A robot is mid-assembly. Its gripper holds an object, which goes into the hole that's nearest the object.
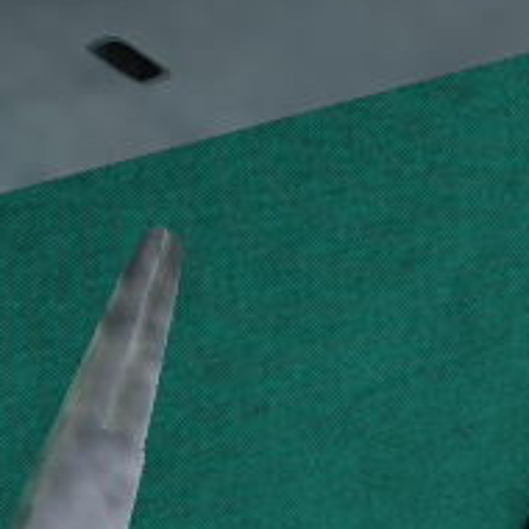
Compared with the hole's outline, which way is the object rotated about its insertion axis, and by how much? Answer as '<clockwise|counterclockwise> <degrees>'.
counterclockwise 15.9

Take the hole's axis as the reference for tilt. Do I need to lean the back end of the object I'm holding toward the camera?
No.

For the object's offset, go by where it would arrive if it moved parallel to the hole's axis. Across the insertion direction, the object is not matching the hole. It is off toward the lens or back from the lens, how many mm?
Toward the lens, 6 mm.

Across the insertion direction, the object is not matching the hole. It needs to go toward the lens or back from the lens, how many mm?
Back from the lens, 6 mm.

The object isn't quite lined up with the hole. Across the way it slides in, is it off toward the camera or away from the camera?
toward

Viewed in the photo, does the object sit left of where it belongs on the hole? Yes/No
No

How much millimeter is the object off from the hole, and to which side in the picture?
8 mm to the right
